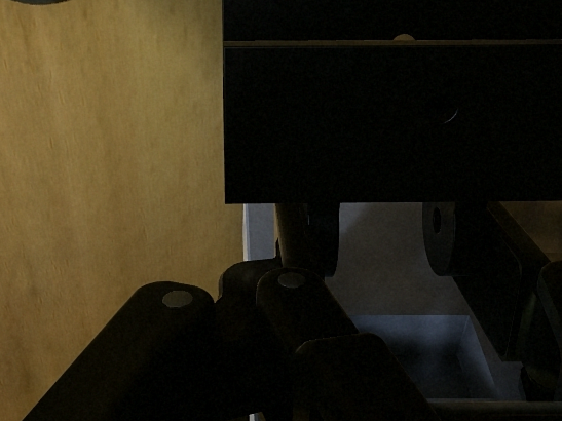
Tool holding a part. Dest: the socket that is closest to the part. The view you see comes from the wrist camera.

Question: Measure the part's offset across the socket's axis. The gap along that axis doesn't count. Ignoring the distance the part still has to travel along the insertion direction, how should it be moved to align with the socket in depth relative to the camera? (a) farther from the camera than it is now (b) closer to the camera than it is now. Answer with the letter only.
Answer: b
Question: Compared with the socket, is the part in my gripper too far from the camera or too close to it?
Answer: It's too far from the camera.
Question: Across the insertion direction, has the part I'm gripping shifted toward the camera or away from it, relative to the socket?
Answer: It has shifted away from the camera.
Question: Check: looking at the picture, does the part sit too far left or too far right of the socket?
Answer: Too far left
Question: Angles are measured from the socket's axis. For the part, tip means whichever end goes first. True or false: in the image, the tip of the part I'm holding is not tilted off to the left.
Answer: True
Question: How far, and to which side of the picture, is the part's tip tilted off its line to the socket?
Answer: 3° to the right
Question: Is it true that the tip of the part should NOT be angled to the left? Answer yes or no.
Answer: no
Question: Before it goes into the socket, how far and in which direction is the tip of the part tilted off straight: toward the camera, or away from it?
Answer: 5° toward the camera
